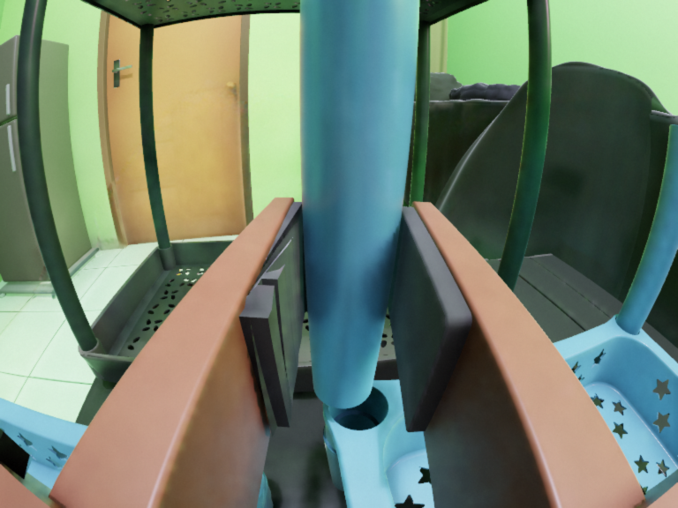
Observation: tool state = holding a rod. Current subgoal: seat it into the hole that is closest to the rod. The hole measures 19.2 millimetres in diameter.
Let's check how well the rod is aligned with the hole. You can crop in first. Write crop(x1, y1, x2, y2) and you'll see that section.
crop(180, 168, 520, 508)
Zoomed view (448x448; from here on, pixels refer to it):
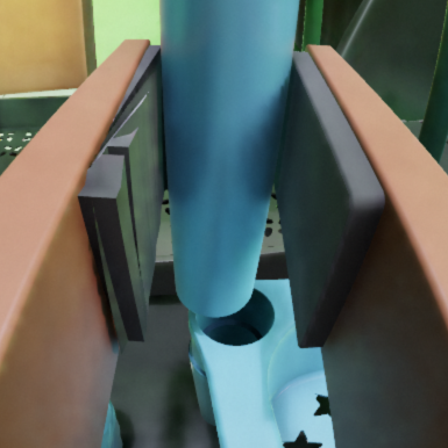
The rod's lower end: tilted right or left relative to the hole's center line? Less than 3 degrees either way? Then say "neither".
neither
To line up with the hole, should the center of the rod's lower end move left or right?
right
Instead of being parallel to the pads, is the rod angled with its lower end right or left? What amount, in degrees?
0 degrees
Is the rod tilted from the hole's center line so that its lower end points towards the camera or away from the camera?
away
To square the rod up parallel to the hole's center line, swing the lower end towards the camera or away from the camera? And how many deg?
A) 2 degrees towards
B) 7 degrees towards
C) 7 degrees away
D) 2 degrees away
A
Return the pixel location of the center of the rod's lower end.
(214, 288)
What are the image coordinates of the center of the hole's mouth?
(235, 312)
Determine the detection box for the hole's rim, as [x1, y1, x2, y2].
[195, 283, 274, 345]
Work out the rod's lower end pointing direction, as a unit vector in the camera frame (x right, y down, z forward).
[-0.03, 0.88, 0.47]
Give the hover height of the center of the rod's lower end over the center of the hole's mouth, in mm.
9.7
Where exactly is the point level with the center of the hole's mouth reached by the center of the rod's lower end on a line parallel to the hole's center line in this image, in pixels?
(212, 311)
